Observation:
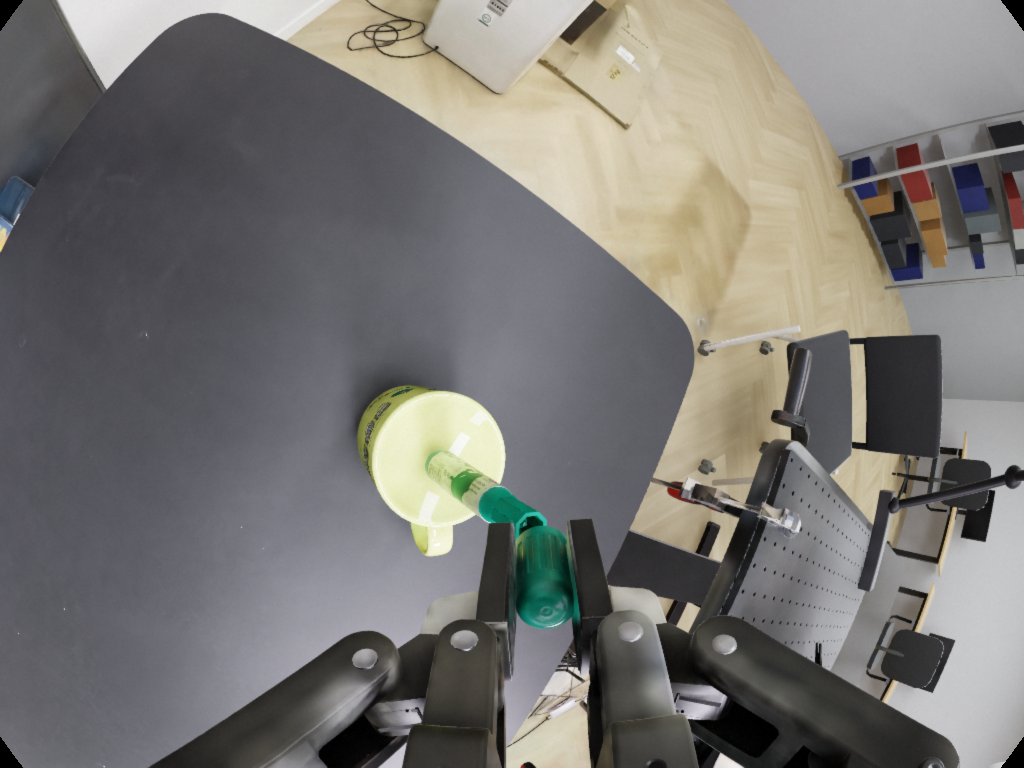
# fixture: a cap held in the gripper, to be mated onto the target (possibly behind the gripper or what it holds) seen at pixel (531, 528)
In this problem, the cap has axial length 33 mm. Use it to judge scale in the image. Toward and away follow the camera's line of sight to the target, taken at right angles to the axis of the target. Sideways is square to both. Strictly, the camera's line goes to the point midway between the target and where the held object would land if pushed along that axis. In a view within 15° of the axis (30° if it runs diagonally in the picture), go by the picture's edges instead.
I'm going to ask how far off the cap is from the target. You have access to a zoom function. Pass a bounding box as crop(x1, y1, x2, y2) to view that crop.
crop(420, 470, 660, 710)
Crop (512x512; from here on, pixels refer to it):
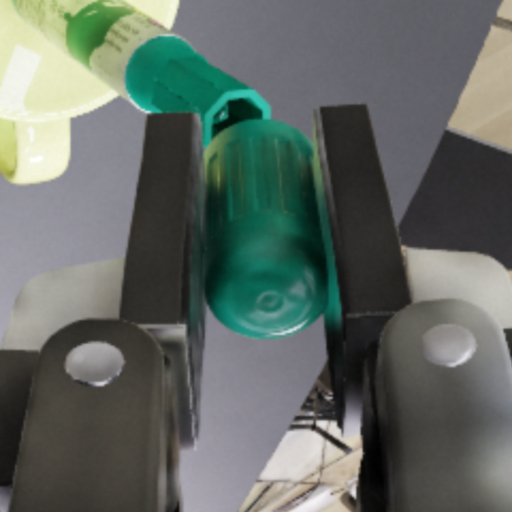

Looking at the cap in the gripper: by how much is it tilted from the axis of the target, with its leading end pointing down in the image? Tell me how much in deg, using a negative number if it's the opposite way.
-20

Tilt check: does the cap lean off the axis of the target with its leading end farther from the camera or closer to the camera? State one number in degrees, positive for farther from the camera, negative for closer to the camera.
+19

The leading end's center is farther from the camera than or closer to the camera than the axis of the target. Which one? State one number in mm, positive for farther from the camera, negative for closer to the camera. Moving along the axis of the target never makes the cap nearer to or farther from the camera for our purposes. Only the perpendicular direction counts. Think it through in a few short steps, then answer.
Leading end at [260, 170], target at [237, 124]
Gap along the axis ≈ 18.5 mm
Pushed straight on, it lands at [204, 130]
Its miss has a component of 23.5 px closer to the camera
Scale that way ≈ 5.09 px/mm
Offset = 23.5 / 5.09 = 4.6 mm
Final answer: -4.6
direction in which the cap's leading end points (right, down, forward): [0.03, -0.08, 1.00]
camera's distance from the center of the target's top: 15.3 cm
